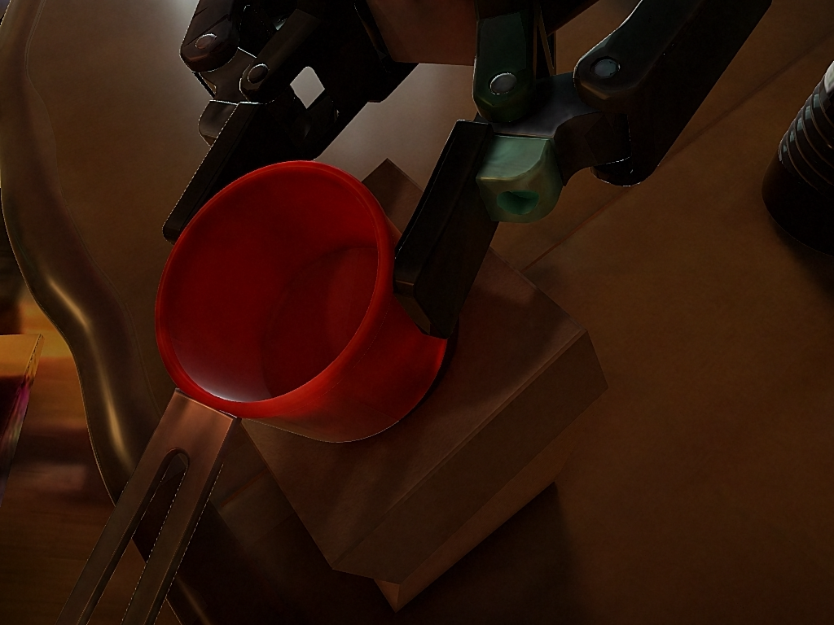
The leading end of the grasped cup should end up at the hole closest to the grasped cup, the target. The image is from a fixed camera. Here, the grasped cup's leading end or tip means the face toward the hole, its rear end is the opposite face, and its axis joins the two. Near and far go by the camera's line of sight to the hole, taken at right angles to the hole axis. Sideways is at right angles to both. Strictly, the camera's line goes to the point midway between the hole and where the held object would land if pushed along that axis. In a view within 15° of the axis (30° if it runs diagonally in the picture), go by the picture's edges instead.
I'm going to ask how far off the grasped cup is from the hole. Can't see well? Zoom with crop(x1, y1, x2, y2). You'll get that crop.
crop(220, 200, 600, 580)
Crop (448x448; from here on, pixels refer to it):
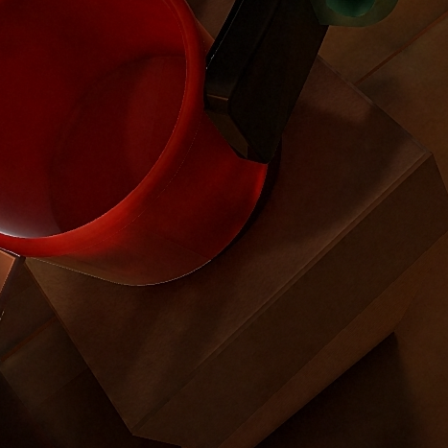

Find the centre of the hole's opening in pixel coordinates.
[163, 159]

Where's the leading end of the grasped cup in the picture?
[153, 161]

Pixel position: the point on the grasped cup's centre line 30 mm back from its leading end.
[70, 106]

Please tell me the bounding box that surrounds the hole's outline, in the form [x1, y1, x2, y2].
[56, 52, 281, 280]

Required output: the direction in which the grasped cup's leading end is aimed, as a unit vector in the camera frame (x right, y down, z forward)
[0.37, 0.33, 0.87]

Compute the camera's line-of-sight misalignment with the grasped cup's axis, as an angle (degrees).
33°

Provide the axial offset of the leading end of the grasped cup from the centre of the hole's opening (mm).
6.2 mm

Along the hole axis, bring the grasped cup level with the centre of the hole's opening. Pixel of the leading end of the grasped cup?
[166, 173]

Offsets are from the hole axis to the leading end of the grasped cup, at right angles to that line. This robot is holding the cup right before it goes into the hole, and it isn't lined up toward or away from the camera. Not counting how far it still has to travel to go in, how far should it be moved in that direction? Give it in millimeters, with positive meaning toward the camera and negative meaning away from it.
-2.8 mm

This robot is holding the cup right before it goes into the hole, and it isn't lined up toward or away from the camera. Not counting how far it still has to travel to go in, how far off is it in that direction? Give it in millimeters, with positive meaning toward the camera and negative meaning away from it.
+2.8 mm

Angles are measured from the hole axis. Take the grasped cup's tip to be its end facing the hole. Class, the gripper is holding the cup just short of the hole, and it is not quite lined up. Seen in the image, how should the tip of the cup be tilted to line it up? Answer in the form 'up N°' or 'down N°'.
down 4°

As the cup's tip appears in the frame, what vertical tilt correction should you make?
Tip tilted down
